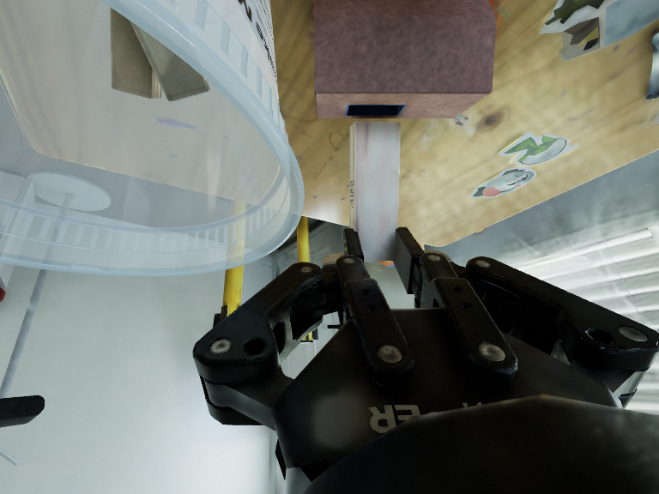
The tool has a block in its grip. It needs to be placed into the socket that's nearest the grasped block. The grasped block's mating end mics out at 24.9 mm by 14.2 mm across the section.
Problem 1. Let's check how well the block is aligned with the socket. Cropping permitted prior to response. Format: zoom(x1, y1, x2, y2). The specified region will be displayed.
zoom(280, 30, 540, 290)
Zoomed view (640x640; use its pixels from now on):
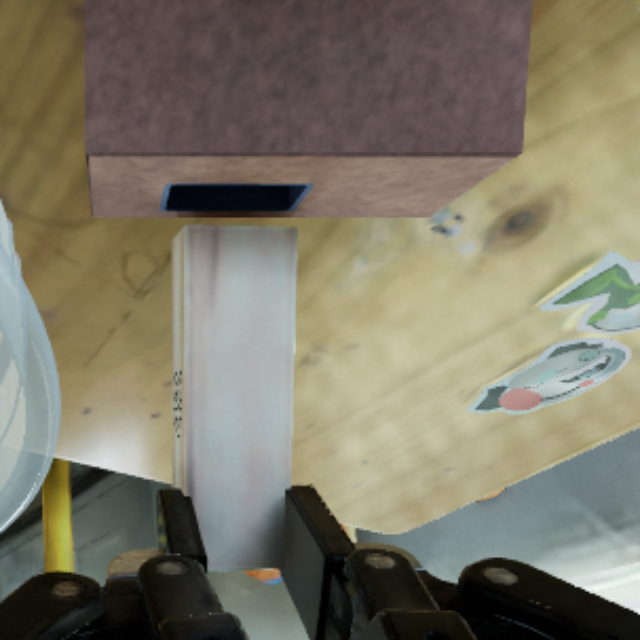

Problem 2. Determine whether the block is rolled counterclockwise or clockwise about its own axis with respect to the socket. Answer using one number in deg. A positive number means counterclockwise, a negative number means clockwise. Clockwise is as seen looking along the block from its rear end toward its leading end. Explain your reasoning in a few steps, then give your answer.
Across its leading end, its midline runs from [177, 231] to [287, 233]
Matched to the socket, that would run from [176, 233] to [289, 231]
So it's rolled about 7° clockwise
=> -7

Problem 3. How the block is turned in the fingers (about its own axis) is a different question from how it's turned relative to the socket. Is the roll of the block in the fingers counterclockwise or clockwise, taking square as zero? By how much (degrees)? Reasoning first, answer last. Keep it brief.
Across its leading end, its midline runs from [177, 231] to [287, 233]
Square in the fingers, that would run from [176, 233] to [289, 231]
So it's rolled about 7° clockwise
=> clockwise, 7 degrees

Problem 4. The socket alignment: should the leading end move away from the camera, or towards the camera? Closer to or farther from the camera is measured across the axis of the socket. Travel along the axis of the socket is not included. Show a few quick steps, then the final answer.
Leading end at [232, 232], socket at [232, 198]
Gap along the axis ≈ 3.4 mm
Pushed straight in, it lands at [233, 216]
Its miss has a component of 17.8 px away from the camera
Scale that way ≈ 1.49 px/mm
Offset = 17.8 / 1.49 = 11.9 mm
=> towards

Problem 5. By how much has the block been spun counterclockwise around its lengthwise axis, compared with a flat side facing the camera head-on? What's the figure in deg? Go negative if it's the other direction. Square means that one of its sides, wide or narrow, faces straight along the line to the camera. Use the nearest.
-16

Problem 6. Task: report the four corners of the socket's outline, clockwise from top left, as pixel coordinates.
[170, 184], [308, 184], [288, 210], [164, 210]

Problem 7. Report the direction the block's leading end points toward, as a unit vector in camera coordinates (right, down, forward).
[-0.02, -0.98, -0.17]

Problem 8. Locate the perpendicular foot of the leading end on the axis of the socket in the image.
[232, 216]
